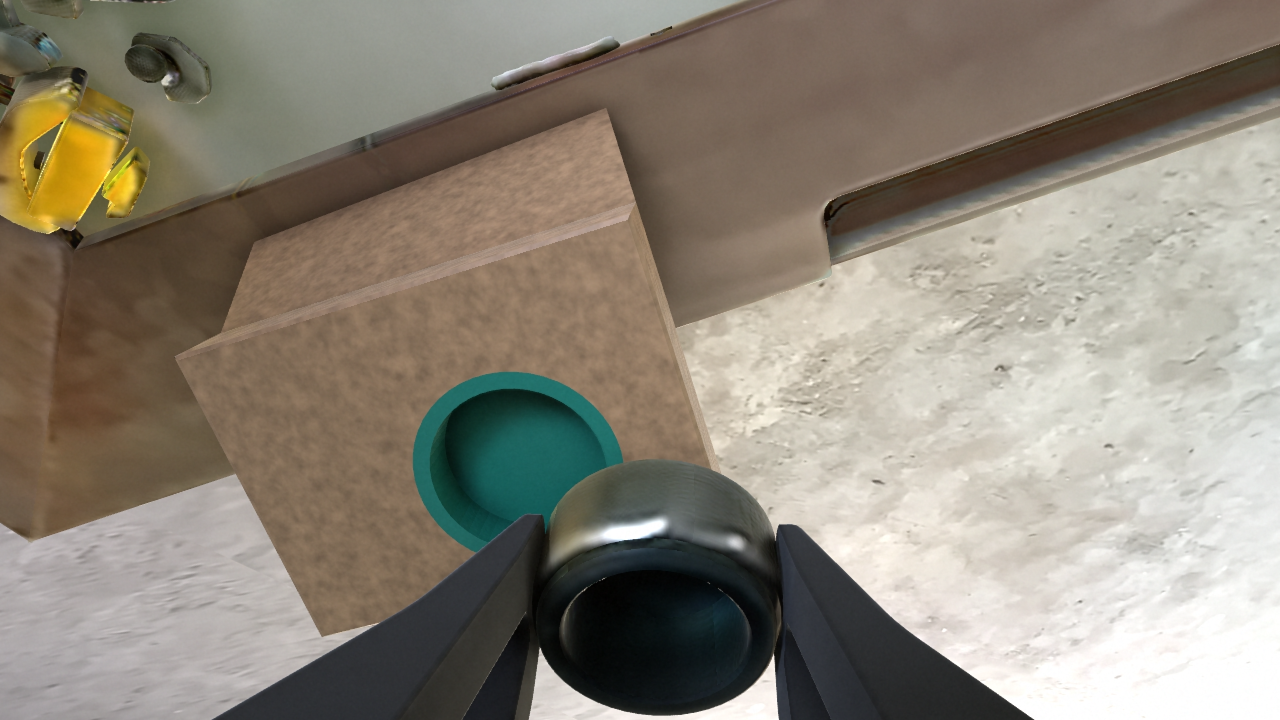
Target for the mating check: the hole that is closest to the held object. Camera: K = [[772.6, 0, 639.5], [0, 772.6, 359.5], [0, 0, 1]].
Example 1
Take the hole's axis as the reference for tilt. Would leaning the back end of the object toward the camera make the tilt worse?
No
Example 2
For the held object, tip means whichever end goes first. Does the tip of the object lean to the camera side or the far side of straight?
It leans to the camera side, by 10°.
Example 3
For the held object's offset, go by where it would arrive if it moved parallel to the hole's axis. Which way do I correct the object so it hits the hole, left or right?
left
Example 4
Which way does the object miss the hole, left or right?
right
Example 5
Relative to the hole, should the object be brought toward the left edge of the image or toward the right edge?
It should be brought toward the left edge.
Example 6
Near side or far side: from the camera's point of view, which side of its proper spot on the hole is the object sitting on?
Near side
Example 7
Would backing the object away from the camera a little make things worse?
No
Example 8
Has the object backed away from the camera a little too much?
No
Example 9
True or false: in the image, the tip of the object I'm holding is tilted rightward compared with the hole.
False
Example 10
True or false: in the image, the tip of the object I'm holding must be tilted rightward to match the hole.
True
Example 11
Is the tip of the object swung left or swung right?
It's swung left.
